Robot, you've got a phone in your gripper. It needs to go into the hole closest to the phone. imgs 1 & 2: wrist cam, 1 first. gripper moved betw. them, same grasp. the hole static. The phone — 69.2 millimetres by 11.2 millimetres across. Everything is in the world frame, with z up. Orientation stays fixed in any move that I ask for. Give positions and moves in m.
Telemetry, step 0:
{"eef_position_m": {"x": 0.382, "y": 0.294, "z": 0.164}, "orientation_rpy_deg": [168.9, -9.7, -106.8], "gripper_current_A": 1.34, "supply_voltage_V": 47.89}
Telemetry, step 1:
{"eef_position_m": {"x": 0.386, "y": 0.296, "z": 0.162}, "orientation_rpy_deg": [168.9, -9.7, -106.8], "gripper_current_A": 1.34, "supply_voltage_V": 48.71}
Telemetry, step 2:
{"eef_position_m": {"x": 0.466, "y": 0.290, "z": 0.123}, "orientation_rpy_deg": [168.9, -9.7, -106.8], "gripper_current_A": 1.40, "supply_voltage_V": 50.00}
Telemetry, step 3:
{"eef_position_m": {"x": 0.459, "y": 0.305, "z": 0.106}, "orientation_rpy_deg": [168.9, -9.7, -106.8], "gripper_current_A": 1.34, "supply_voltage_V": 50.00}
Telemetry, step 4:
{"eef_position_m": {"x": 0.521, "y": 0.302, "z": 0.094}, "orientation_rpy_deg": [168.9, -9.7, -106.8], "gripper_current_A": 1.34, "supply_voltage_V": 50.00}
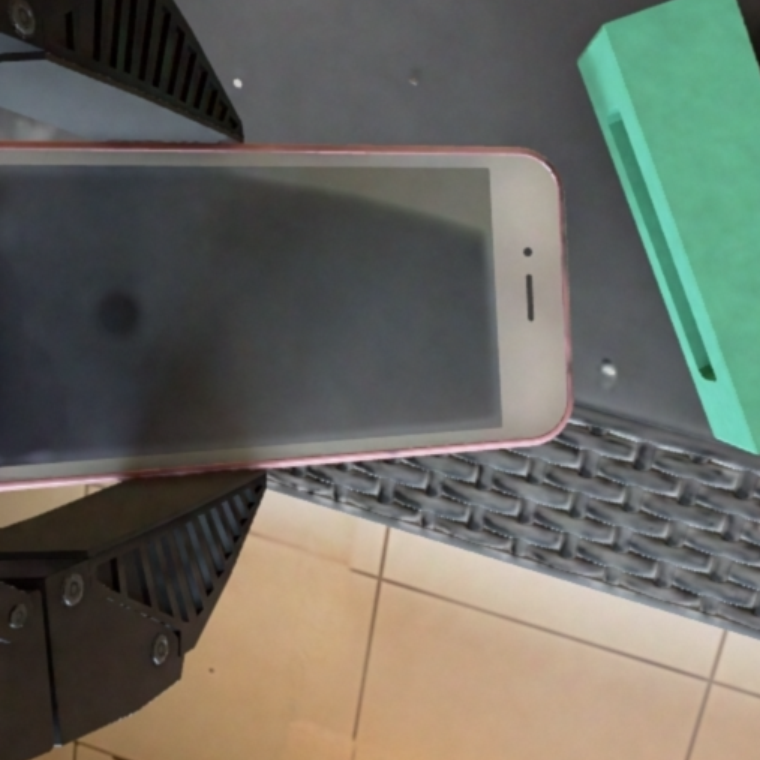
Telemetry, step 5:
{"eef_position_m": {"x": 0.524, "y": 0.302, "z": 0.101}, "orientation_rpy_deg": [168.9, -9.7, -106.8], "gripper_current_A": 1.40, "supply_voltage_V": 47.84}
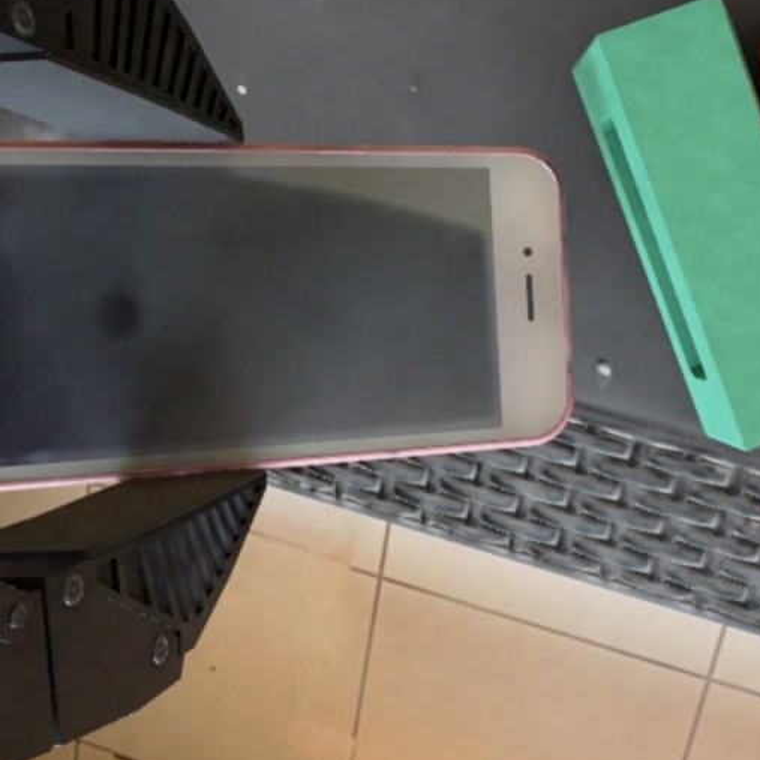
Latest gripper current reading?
1.40 A
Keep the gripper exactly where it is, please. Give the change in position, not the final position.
{"x": 0.000, "y": 0.000, "z": 0.000}
